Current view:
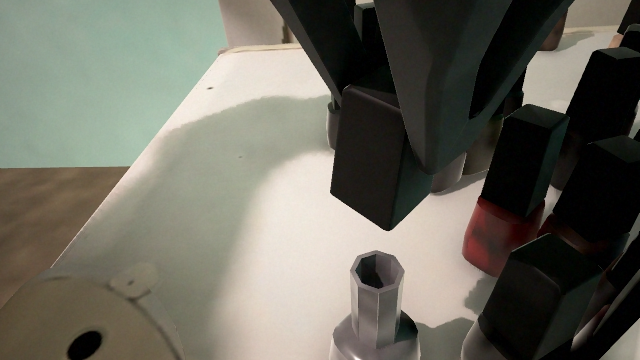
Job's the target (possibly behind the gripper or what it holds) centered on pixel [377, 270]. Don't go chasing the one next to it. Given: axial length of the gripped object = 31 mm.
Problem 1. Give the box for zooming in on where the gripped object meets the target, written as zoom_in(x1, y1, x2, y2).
zoom_in(230, 70, 510, 350)
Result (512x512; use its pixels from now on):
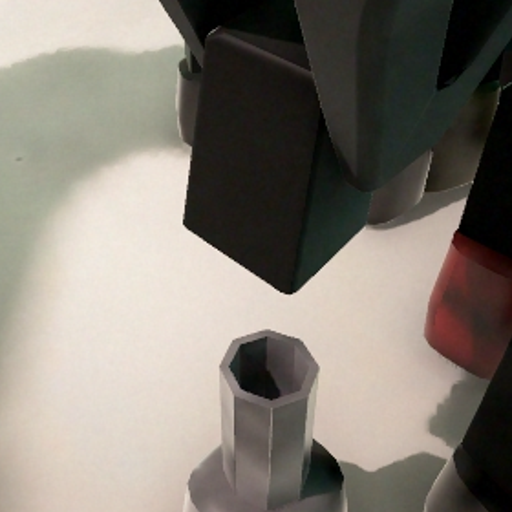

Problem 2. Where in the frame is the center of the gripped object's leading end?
[275, 221]

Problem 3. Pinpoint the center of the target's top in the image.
[269, 366]

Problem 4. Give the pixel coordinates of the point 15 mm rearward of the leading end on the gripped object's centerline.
[288, 139]

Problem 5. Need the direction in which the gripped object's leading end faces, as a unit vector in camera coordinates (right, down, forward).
[0.00, 0.72, 0.69]

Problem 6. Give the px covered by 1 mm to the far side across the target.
5.2

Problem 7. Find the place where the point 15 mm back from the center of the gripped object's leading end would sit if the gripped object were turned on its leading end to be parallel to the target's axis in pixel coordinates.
[277, 132]

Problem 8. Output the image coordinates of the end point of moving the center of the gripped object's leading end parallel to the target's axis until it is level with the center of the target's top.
[271, 325]

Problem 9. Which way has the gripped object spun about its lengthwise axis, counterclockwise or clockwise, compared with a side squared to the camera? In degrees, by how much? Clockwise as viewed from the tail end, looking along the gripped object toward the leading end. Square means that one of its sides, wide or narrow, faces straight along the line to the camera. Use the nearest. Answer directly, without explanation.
clockwise, 31°

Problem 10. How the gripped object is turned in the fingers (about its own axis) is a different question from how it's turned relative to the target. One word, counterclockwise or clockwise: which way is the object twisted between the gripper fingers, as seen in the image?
counterclockwise

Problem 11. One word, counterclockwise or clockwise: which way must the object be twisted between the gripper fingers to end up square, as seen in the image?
clockwise

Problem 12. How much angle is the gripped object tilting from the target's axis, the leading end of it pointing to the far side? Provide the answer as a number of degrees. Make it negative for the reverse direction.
6

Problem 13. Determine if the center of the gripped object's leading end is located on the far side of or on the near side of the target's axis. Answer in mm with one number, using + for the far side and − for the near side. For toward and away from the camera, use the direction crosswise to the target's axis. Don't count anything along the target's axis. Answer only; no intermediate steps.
8.4

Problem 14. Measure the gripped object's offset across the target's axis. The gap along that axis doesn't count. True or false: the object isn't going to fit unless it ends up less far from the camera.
True
